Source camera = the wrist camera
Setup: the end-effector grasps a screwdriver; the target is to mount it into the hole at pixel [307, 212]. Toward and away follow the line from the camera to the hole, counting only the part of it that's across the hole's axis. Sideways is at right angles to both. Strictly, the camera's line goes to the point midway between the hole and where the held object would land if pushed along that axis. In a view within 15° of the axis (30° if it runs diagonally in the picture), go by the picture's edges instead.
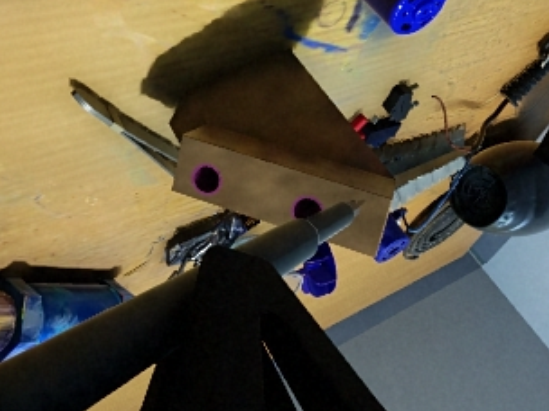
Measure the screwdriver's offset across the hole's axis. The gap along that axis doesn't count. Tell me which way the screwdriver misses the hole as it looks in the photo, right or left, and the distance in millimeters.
Right, 14.8 millimeters

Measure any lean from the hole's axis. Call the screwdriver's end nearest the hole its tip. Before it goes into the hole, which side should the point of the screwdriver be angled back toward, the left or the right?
It should be angled back toward the left.

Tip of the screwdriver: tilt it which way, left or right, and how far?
14.2° to the left

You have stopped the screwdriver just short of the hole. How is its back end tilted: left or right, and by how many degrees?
Left, 14.2°

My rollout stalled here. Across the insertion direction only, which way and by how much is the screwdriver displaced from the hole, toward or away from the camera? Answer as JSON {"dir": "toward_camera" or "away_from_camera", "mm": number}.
{"dir": "toward_camera", "mm": 12.7}
